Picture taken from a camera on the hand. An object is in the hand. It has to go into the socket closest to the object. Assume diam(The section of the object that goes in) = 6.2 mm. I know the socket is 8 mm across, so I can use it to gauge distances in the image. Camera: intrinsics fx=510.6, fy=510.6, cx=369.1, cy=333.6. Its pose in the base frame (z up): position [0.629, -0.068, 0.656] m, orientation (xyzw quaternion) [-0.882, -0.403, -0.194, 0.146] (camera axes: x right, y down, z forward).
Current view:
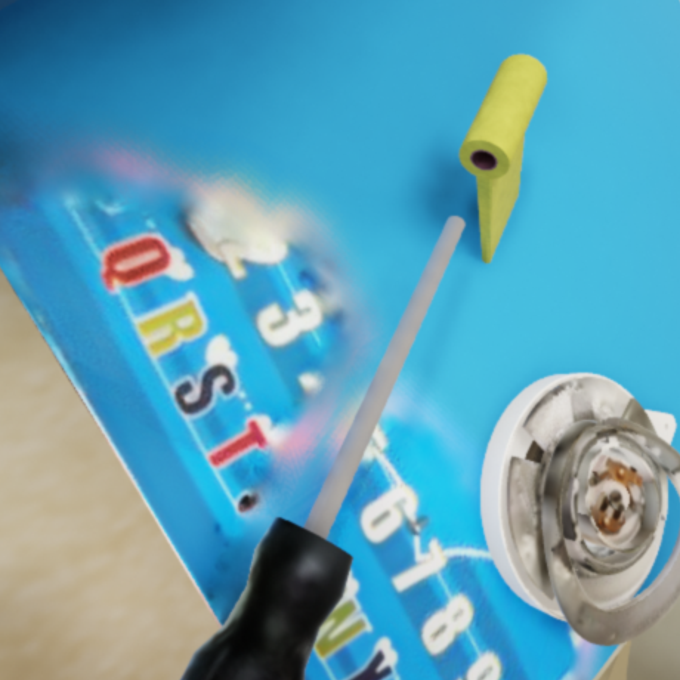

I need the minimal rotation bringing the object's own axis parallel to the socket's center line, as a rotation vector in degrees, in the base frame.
[8, 3, 4]

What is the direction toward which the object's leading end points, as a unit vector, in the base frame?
[-0.27, 0.95, -0.15]

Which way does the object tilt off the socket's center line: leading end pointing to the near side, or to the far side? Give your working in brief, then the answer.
If it were straight, the object would be seen about 57° from end-on
It's seen about 47° from end-on
Its rear end leans 57 - 47 = 10° to the near side, so its leading end points to the far side
So: Far side

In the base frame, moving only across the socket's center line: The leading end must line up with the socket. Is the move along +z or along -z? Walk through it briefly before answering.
Move right ≈ -0.3 mm, along [0.85, 0.31, 0.43]
Move to the far side ≈ -5.5 mm, along [0.40, 0.15, -0.90]
z: -0.3 × 0.43 + -5.5 × -0.9 = 4.8 mm
So: +z

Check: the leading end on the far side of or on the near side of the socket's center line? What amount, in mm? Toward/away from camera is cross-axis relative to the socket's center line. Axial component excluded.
Far side, 5.5 mm

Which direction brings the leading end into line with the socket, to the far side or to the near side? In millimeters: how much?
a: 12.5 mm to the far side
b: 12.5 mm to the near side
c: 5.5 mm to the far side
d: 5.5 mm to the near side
d

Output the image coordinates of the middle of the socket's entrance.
(483, 160)

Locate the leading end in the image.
(456, 221)

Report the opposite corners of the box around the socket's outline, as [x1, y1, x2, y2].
[472, 151, 495, 168]

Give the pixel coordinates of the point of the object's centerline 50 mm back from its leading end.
(401, 344)

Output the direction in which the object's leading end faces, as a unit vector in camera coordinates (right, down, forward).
[0.39, -0.80, 0.46]

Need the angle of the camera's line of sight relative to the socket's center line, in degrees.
50°

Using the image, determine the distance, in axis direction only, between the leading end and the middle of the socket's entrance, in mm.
22.3 mm

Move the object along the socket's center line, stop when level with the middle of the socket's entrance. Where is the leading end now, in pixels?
(480, 170)
